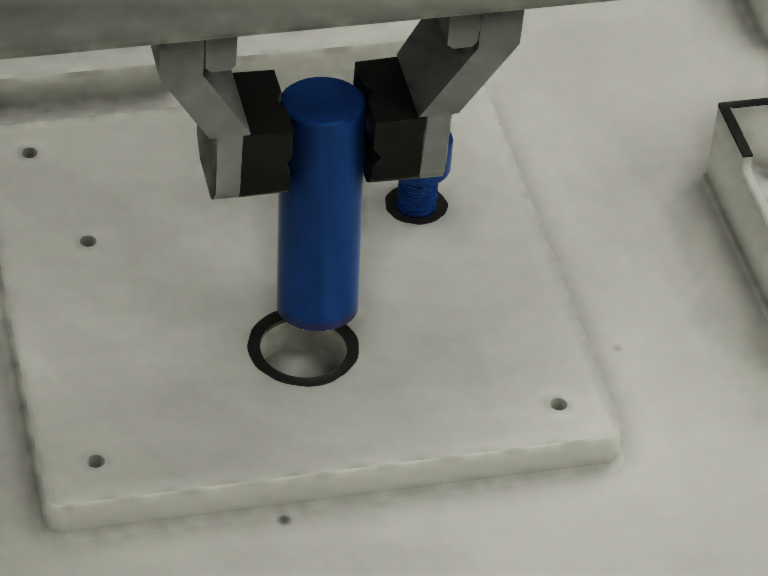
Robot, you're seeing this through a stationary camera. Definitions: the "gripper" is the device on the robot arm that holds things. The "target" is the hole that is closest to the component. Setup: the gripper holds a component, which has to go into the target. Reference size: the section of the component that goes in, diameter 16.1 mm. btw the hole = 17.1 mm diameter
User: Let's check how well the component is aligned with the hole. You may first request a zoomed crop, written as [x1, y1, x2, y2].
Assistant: [80, 0, 530, 450]
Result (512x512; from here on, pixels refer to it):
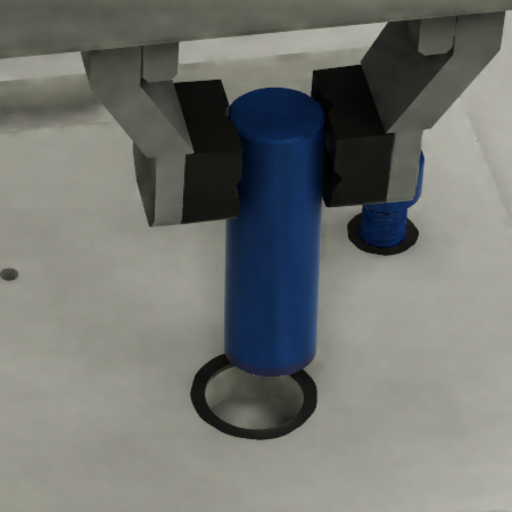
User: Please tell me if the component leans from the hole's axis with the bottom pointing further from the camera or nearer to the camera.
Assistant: nearer
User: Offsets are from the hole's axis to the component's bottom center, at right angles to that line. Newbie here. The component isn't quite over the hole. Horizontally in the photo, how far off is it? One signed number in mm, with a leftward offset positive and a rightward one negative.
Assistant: -2.2 mm
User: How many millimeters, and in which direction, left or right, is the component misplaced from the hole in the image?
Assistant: 2.2 mm, right
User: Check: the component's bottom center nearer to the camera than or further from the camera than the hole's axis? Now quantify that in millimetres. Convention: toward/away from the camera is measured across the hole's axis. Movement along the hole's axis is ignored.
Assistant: 5.3 mm further
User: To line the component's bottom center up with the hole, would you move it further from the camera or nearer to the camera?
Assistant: nearer
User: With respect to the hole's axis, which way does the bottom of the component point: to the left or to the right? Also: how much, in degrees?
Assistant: 1.7 degrees right
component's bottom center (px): (270, 349)
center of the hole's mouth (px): (254, 394)
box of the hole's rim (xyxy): [205, 360, 303, 429]
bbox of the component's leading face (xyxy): [224, 321, 316, 378]
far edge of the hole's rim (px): (256, 360)
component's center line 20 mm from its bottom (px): (272, 257)
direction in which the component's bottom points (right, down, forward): [-0.03, 0.79, 0.62]
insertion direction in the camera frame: [-0.06, 0.73, 0.68]
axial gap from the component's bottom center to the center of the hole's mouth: 5.8 mm
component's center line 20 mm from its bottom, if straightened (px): (275, 263)
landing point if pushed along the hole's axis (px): (268, 374)
